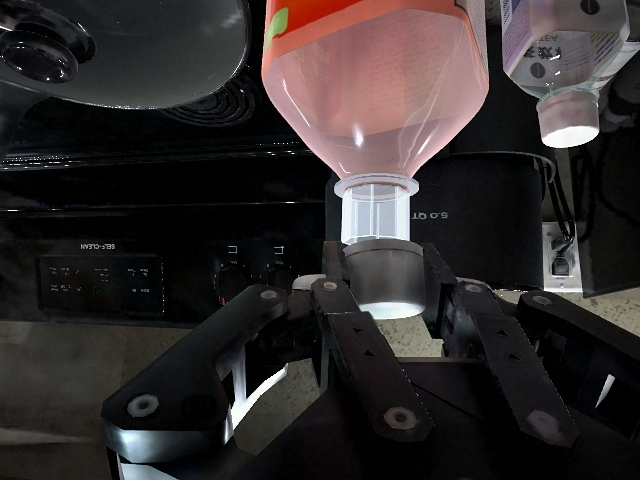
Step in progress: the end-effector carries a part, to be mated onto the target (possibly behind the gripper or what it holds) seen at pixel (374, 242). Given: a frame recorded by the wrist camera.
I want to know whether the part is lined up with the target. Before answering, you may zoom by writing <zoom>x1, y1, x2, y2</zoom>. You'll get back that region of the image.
<zoom>300, 200, 450, 350</zoom>
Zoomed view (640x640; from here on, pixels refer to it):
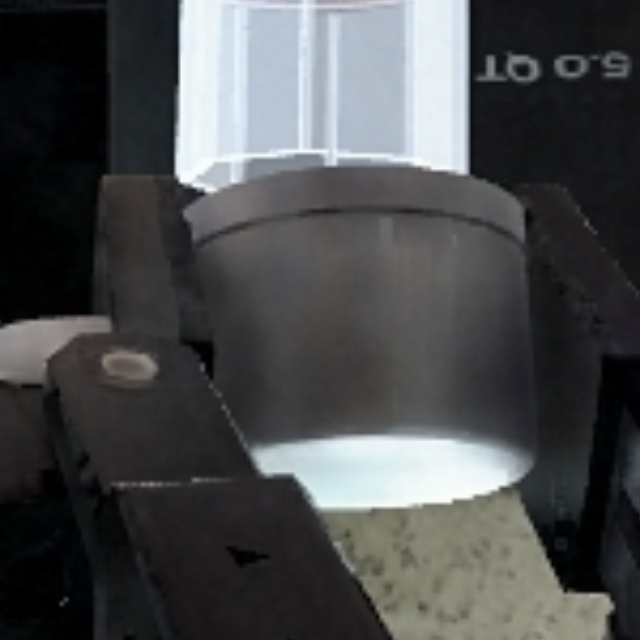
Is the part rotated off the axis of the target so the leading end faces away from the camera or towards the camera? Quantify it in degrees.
Away, 10.6°
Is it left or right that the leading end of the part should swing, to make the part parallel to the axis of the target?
Right
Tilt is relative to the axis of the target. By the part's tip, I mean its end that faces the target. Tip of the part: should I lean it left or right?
Right.
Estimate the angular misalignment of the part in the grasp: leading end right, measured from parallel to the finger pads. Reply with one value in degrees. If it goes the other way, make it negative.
-0.4
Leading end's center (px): x=344, y=224
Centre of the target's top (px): x=317, y=181
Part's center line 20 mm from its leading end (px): x=357, y=438
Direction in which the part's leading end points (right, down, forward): [0.00, -0.92, 0.39]
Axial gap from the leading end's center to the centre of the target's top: 4 mm
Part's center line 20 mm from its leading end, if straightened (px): x=342, y=444
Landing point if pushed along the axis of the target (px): x=344, y=182
